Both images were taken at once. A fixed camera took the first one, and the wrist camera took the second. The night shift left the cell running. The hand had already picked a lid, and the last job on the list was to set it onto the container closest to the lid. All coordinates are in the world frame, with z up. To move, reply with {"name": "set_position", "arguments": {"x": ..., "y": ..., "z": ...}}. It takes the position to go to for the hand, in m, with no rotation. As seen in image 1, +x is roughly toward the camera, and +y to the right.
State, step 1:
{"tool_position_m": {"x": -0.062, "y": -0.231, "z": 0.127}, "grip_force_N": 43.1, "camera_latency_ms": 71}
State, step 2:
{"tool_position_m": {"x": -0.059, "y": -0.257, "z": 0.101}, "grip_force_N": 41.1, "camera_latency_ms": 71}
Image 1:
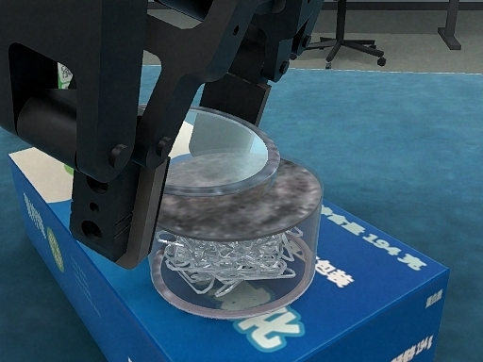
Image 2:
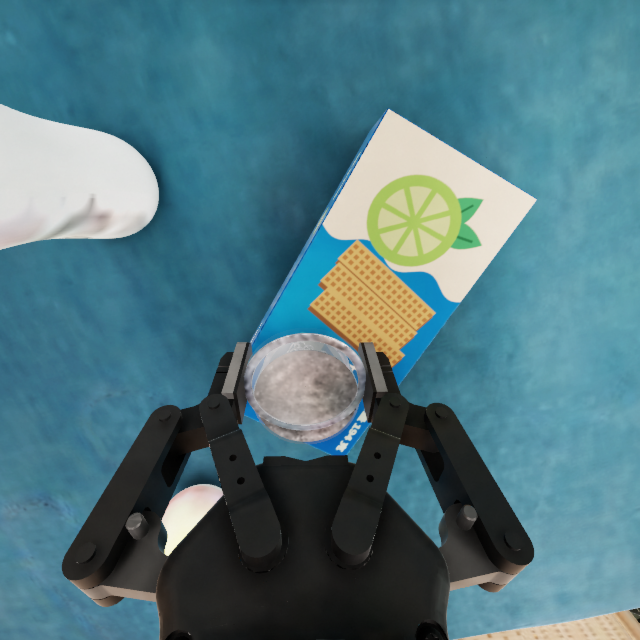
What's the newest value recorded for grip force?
41.1 N

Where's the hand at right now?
{"x": -0.059, "y": -0.257, "z": 0.101}

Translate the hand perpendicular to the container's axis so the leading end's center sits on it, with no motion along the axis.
{"name": "set_position", "arguments": {"x": -0.053, "y": -0.242, "z": 0.101}}

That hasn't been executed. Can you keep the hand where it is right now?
{"name": "set_position", "arguments": {"x": -0.059, "y": -0.257, "z": 0.101}}
